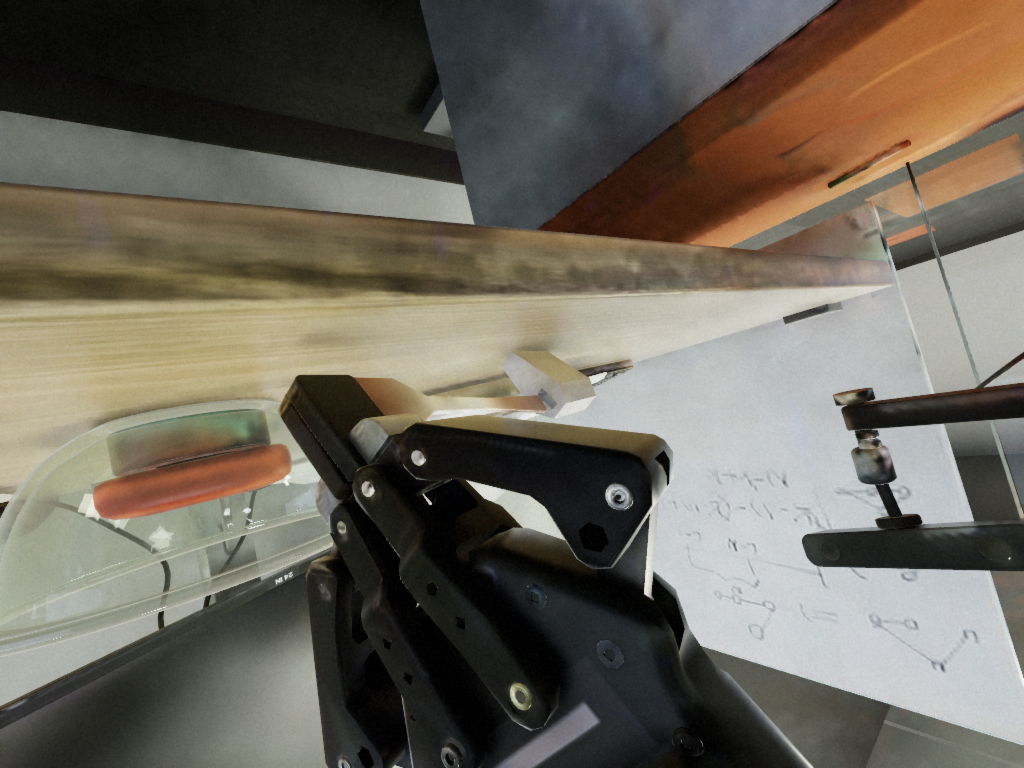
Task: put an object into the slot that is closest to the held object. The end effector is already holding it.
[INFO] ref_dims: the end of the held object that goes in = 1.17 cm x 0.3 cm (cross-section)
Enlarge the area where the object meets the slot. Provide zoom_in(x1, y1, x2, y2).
zoom_in(490, 340, 590, 440)
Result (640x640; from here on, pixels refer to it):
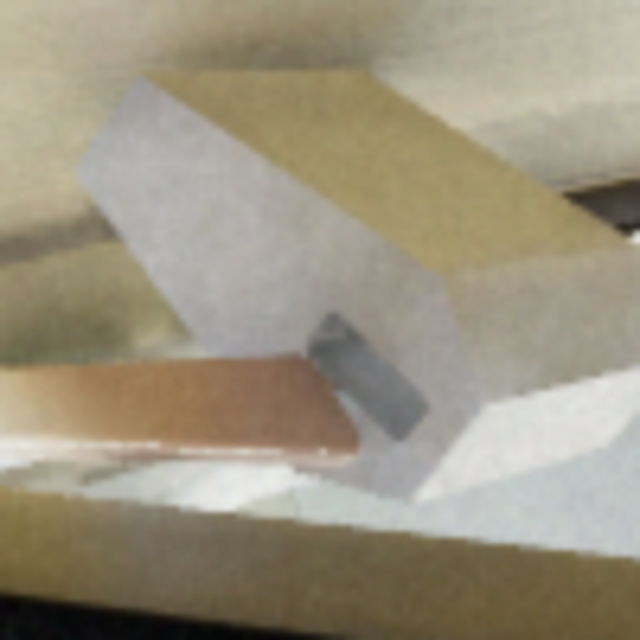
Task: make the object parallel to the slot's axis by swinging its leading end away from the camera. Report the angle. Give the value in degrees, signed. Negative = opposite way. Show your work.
Leading end at [332, 409]
50 mm back along its center line: [56, 412]
If it were straight, that would be at [30, 477]
The difference has a component of 35.8 px nearer to the camera
At about 10.04 px/mm, that's 35.8 / 10.04 = 3.6 mm
Its tail end leans asin(3.6 / 50) = 4° that way, so its leading end points further from the camera
Answer: -4
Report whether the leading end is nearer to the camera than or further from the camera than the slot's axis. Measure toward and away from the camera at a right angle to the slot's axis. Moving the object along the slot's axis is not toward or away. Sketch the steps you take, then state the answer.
Leading end at [332, 409], slot at [365, 376]
Gap along the axis ≈ 4.3 mm
Pushed straight in, it lands at [353, 405]
Its miss has a component of 17.7 px further from the camera
Scale that way ≈ 9.0 px/mm
Offset = 17.7 / 9.0 = 2.0 mm
Answer: further
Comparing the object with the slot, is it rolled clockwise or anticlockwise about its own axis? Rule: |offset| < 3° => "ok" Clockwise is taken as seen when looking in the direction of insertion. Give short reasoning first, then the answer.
Across its leading end, its midline runs from [304, 363] to [360, 457]
Matched to the slot, that would run from [295, 372] to [370, 448]
So it's rolled about 14° clockwise
Answer: clockwise
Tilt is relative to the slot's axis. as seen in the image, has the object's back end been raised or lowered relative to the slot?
it's been raised.
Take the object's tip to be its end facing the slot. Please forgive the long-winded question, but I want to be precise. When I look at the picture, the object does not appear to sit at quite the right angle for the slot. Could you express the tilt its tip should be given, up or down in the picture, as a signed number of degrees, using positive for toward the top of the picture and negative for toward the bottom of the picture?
+5°
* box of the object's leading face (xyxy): [293, 354, 372, 465]
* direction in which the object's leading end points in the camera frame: [0.50, 0.04, 0.86]
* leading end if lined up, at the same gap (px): [344, 380]
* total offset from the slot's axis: 3.2 mm
